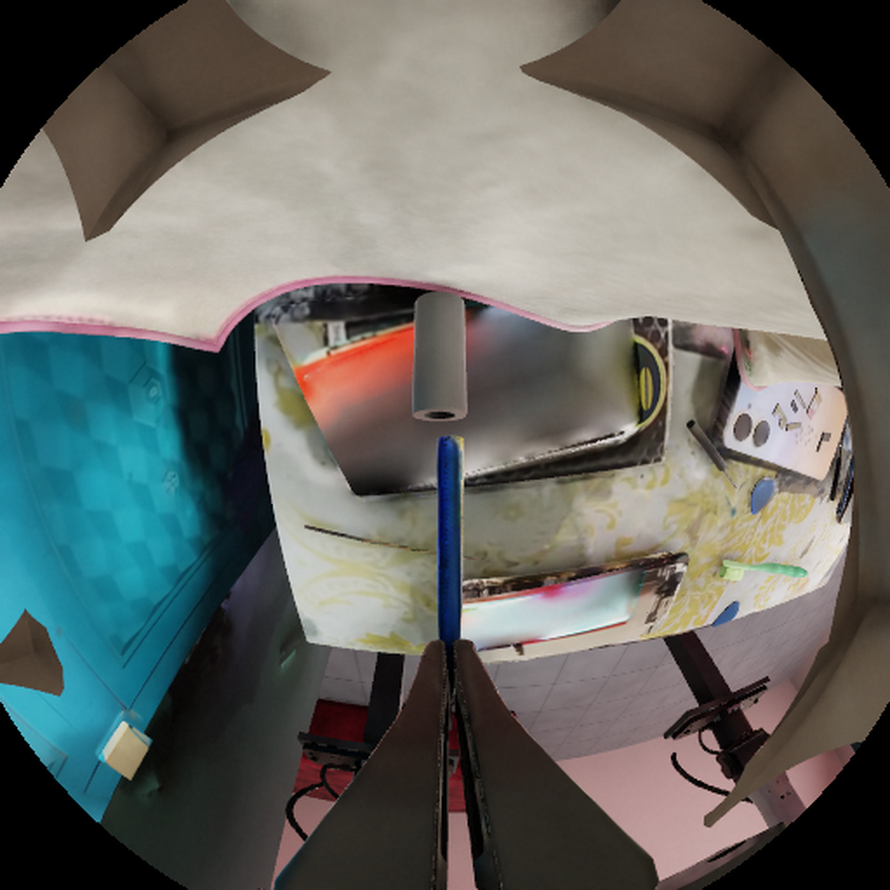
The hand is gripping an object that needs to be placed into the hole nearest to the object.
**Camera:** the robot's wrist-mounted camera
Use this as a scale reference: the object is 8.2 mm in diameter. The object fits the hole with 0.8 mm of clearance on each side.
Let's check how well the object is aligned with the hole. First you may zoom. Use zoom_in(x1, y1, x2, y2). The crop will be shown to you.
zoom_in(390, 380, 570, 560)
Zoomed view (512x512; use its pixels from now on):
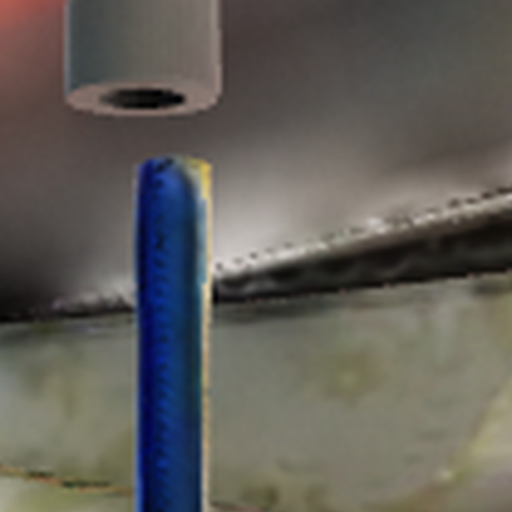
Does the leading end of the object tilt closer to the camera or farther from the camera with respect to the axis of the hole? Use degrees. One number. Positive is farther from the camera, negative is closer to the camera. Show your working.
If it were straight, the object would be seen about 81° from end-on
It's seen about 70° from end-on
Its back end leans 81 - 70 = 11° closer to the camera, so its leading end points farther from the camera
So: +11
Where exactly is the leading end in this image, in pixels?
(172, 169)
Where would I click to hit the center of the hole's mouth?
(142, 99)
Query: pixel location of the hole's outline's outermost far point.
(142, 109)
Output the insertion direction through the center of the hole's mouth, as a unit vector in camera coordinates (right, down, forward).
[0.00, -0.99, 0.15]
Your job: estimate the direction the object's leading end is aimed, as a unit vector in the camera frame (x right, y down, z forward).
[0.01, -0.94, 0.33]
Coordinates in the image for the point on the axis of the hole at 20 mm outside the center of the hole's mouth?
(142, 282)
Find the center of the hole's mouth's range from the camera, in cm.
11.1 cm
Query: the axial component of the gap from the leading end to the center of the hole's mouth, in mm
7.8 mm
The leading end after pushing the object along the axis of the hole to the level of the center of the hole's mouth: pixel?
(172, 99)
